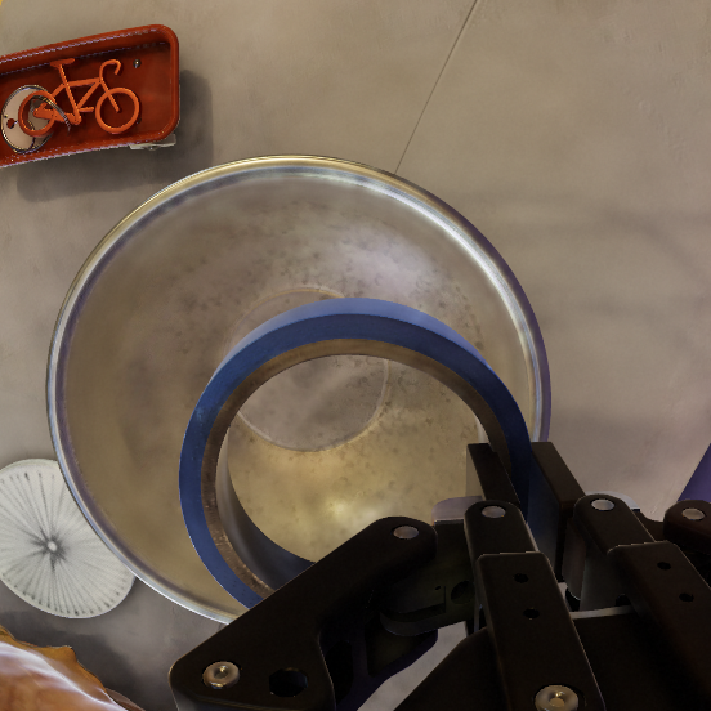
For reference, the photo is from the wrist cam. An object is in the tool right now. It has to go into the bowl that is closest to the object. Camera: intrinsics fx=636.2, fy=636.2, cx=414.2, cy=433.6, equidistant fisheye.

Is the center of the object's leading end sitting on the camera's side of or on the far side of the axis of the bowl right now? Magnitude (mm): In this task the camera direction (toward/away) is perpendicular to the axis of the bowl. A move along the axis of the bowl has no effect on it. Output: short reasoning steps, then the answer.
Leading end at (353, 460), bowl at (290, 427)
Gap along the axis ≈ 51.9 mm
Pushed straight in, it lands at (352, 401)
Its miss has a component of 33.4 px towards the camera
Scale that way ≈ 2.55 px/mm
Offset = 33.4 / 2.55 = 13.1 mm
Final answer: Camera's side, 13.1 mm
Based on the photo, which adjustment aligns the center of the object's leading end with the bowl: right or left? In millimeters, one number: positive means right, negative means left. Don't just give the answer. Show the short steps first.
Leading end at (353, 460), bowl at (290, 427)
Gap along the axis ≈ 51.9 mm
Pushed straight in, it lands at (352, 401)
Its miss has a component of 58.5 px right
Scale that way ≈ 2.71 px/mm
Offset = 58.5 / 2.71 = 21.6 mm
Final answer: -21.6
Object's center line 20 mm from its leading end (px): (354, 491)
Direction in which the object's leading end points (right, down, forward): [-0.10, -0.37, 0.93]
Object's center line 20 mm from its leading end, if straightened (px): (354, 491)
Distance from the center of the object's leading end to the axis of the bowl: 25.2 mm
